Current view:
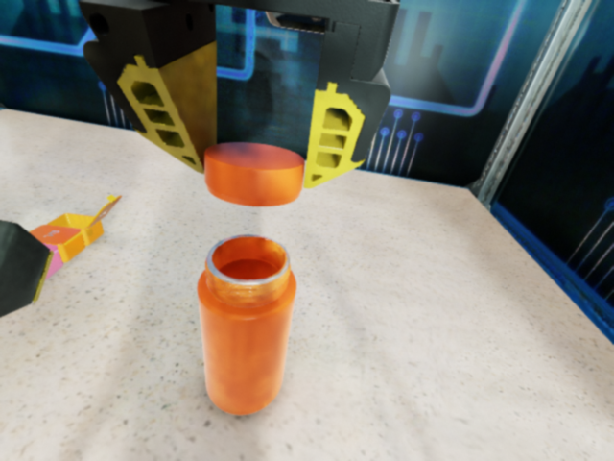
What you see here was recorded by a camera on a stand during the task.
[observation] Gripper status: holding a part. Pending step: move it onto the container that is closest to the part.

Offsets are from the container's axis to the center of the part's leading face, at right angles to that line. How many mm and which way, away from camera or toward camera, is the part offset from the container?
27.8 mm away from the camera.
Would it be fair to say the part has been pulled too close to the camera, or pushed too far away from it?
pushed
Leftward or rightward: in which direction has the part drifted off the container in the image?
Rightward
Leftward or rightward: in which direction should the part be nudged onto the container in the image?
Leftward
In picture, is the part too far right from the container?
Yes
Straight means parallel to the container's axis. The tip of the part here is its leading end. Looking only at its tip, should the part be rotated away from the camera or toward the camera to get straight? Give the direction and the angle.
Away from the camera, 2°
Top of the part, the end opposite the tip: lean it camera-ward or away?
Camera-ward
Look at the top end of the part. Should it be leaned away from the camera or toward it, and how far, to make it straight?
Toward the camera, 2 degrees
